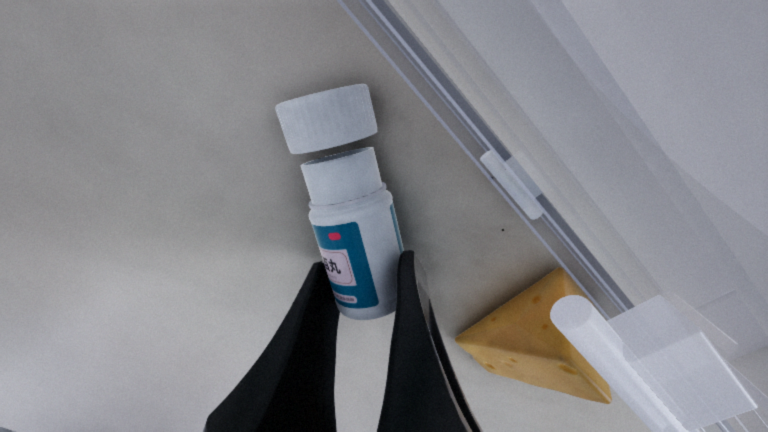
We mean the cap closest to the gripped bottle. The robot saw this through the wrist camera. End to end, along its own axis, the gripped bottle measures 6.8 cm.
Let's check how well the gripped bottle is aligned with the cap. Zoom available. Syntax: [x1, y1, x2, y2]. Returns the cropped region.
[230, 20, 520, 310]
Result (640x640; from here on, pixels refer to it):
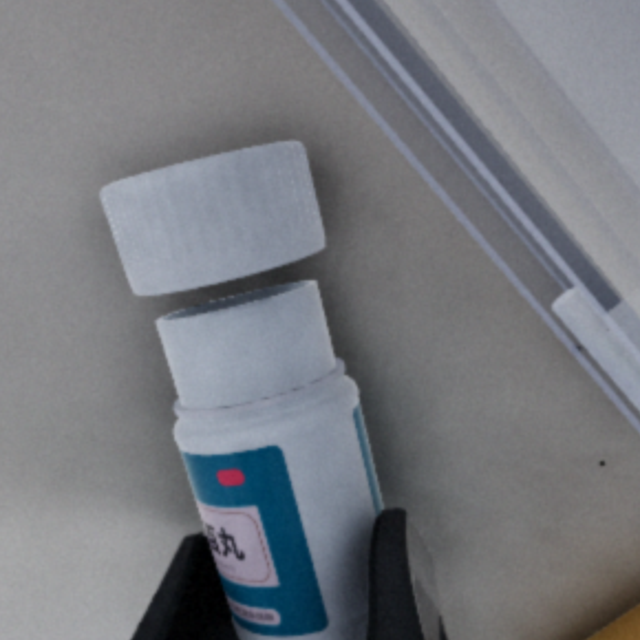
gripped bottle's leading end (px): (236, 300)
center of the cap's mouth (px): (230, 268)
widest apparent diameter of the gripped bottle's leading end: 165 px
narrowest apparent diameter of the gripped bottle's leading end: 12 px
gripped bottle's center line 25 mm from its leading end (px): (270, 425)
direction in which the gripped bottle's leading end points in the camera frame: [-0.22, -0.93, -0.29]
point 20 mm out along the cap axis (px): (260, 371)
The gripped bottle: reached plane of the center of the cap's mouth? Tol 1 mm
no
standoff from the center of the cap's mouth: 6.0 mm
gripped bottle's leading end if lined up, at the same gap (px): (240, 300)
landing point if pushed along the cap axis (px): (227, 268)
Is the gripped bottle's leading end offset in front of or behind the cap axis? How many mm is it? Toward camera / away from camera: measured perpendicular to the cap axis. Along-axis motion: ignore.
Unclear from this view: probably between 12.0 mm in front and 5.0 mm behind. A closer look or another angle would help.
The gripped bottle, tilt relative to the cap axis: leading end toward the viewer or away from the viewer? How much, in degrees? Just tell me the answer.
4 deg away
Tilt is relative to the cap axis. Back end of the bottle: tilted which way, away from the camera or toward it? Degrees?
Toward the camera, 4°
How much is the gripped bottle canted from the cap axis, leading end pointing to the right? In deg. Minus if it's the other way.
1
